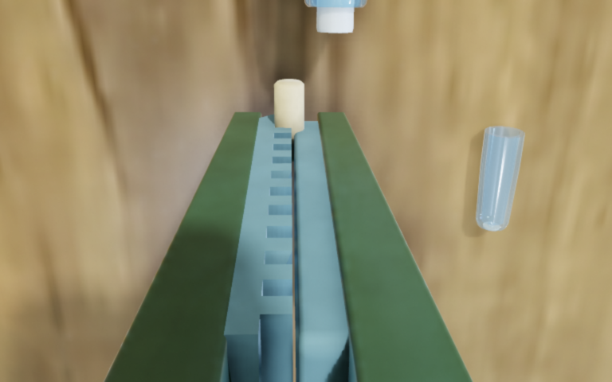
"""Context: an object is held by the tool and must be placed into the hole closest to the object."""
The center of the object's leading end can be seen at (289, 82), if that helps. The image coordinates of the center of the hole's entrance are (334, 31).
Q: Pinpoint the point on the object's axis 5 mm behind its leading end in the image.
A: (289, 122)
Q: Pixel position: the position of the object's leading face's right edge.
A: (304, 82)
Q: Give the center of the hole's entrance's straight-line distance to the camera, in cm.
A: 7.4 cm
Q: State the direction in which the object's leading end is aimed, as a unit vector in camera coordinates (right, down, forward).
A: [0.00, -0.91, -0.41]
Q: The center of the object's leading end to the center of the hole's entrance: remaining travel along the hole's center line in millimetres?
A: 5.7 mm
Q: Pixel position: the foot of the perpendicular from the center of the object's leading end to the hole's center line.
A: (333, 80)
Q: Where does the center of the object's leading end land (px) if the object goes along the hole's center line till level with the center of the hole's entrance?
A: (288, 32)
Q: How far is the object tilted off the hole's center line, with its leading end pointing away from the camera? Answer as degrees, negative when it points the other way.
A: -6
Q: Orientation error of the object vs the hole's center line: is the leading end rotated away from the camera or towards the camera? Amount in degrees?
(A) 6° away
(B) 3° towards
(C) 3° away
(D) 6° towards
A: D
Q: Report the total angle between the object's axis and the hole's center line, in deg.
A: 6
